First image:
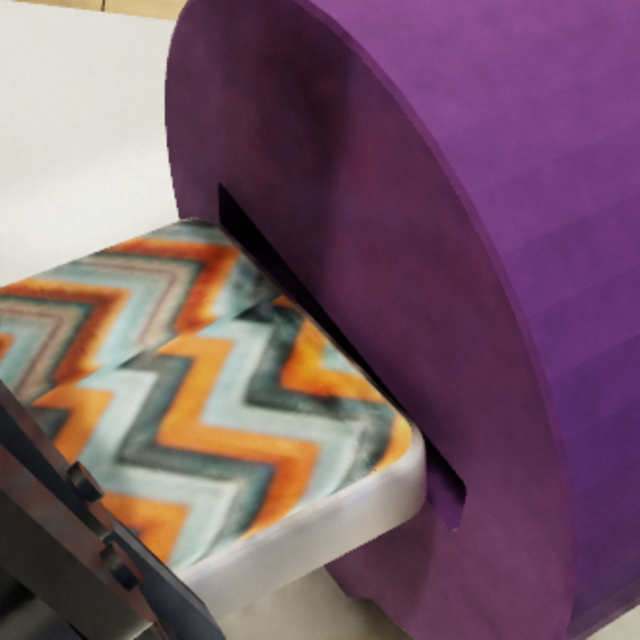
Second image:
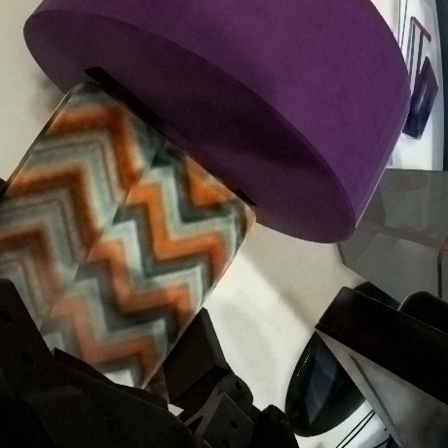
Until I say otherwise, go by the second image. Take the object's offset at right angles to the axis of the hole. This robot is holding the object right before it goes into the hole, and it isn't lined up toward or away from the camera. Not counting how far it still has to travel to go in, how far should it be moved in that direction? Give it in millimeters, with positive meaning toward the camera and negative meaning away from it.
-1.8 mm
